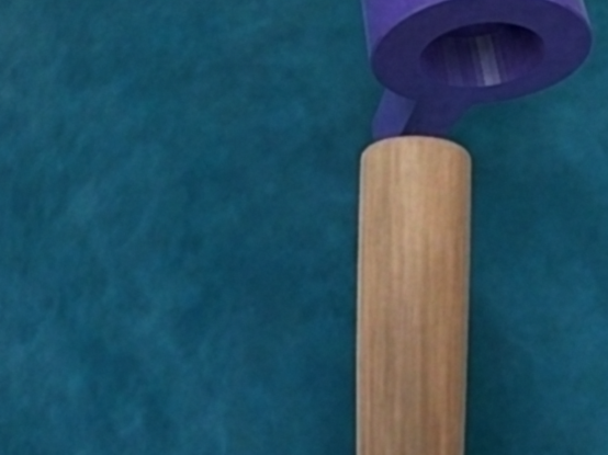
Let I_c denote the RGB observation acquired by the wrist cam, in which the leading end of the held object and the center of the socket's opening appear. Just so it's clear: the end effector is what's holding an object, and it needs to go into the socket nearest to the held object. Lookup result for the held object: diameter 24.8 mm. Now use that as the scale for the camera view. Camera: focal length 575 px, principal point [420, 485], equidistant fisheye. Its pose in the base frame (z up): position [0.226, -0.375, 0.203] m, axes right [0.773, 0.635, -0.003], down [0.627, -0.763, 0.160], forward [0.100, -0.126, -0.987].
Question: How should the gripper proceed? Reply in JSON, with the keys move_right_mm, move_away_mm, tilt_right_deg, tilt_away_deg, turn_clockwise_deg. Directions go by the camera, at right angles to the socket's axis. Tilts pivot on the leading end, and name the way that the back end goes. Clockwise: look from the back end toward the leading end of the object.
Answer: {"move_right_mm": 18.9, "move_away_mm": 0.3, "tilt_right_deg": 9, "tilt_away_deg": -5, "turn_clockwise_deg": 0}
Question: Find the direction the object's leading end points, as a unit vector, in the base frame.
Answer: [-0.61, 0.78, 0.11]
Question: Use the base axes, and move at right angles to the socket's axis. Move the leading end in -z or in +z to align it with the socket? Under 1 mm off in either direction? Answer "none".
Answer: +z
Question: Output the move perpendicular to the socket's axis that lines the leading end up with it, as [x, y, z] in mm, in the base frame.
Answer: [12.9, 13.7, 2.0]
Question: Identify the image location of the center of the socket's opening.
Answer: [482, 57]
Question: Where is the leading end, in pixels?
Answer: [416, 149]
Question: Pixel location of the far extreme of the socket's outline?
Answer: [484, 86]
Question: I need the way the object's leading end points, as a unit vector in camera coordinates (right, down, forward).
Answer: [0.02, -0.96, -0.27]
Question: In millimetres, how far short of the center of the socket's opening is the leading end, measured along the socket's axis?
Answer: 24 mm
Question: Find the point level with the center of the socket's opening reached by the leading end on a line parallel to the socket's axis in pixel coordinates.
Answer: [403, 67]
